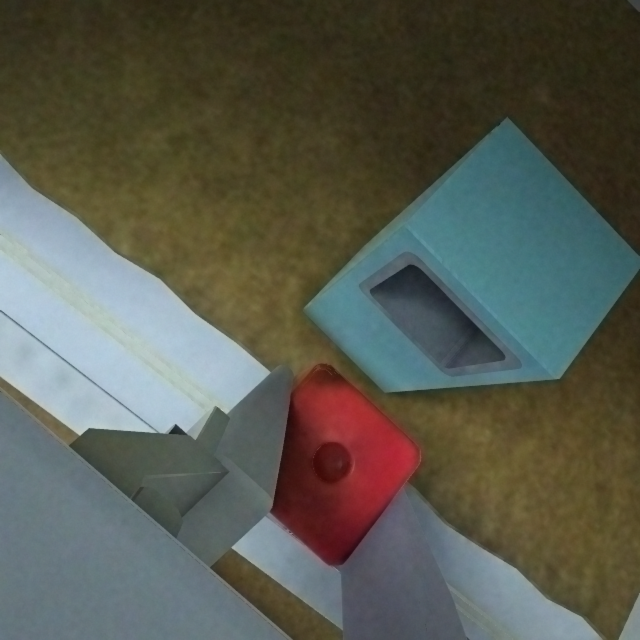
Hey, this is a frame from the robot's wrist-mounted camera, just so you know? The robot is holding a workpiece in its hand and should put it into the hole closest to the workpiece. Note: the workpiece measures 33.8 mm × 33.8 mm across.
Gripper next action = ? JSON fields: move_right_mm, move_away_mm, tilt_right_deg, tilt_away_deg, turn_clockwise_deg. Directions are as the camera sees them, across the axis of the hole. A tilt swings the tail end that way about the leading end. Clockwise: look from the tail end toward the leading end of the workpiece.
{"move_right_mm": 0.0, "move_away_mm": 0.0, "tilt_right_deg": -1, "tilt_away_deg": 0, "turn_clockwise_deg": 2}
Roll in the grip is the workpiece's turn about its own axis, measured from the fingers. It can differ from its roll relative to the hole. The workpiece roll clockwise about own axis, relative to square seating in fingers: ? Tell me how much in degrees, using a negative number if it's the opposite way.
-5
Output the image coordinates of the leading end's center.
(358, 406)
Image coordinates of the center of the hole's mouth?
(431, 321)
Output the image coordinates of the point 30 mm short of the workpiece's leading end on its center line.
(281, 498)
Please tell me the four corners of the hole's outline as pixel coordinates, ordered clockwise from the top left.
(367, 291), (413, 261), (510, 359), (444, 369)
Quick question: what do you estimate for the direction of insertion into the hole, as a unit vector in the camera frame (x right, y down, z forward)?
[0.66, -0.69, 0.29]
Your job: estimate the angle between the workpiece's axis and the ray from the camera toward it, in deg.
78°
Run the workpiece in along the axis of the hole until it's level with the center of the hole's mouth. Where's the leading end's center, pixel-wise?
(431, 321)
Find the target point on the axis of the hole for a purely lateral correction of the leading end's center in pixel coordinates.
(358, 406)
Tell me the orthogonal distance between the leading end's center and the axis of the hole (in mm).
0 mm
